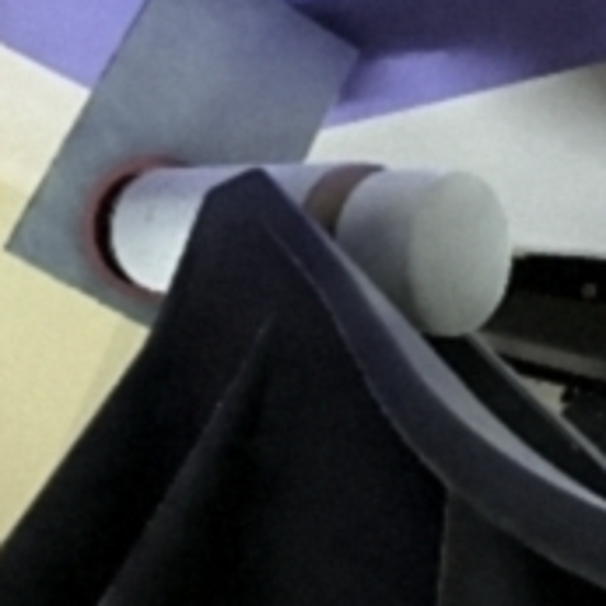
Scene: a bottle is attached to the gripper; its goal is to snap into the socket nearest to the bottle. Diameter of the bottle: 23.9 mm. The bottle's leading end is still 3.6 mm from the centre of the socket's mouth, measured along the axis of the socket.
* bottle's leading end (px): (157, 229)
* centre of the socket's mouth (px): (154, 228)
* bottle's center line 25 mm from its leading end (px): (228, 235)
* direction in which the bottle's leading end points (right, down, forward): [-0.51, 0.00, 0.86]
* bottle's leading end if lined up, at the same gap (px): (157, 227)
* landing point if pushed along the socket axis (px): (154, 229)
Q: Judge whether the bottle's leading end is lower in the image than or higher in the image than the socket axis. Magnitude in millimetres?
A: 0.3 mm lower
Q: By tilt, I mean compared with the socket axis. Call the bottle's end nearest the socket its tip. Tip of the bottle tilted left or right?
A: Left
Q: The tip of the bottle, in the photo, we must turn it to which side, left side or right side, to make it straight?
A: right
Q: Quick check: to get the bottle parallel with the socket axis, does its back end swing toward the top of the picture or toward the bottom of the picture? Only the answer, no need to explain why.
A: up
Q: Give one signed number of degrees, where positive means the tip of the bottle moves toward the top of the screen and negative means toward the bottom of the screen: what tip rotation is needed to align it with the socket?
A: -3
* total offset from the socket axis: 0.3 mm
